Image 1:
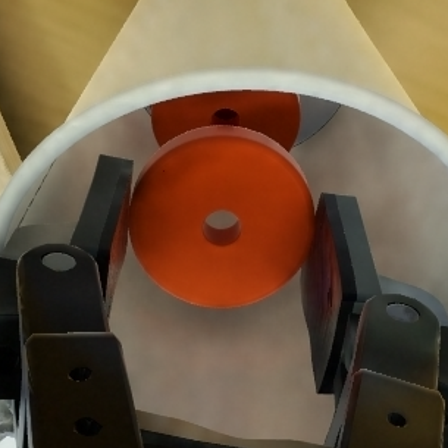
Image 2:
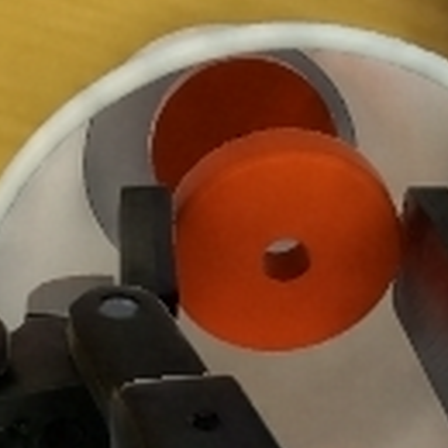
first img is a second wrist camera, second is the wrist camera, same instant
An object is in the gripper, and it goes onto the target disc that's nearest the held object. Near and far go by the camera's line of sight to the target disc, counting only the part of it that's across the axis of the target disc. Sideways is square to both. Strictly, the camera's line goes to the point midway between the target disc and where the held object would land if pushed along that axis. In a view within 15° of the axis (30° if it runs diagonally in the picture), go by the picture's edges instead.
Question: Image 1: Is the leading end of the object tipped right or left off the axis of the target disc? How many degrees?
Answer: left, 1 degree
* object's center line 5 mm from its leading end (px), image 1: [221, 218]
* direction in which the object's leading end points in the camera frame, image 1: [0.00, -0.41, 0.91]
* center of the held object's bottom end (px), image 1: [221, 209]
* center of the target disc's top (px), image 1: [225, 123]
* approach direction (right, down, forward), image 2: [0.02, -0.15, 0.99]
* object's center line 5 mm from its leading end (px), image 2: [282, 244]
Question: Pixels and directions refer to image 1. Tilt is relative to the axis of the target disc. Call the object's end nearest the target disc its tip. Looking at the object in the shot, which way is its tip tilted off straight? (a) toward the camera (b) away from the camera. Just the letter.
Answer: b
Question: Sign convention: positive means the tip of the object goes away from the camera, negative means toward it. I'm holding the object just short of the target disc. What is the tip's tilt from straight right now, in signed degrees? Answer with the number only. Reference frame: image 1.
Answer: 12
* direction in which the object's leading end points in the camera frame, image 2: [0.01, -0.36, 0.93]
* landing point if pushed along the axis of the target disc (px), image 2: [250, 162]
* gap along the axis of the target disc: 40.2 mm
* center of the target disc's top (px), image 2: [245, 153]
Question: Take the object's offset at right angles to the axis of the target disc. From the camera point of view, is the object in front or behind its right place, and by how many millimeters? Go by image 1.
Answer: In front, 2.0 mm
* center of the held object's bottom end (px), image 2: [278, 228]
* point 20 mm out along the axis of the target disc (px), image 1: [225, 166]
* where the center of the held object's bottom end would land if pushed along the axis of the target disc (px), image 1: [222, 116]
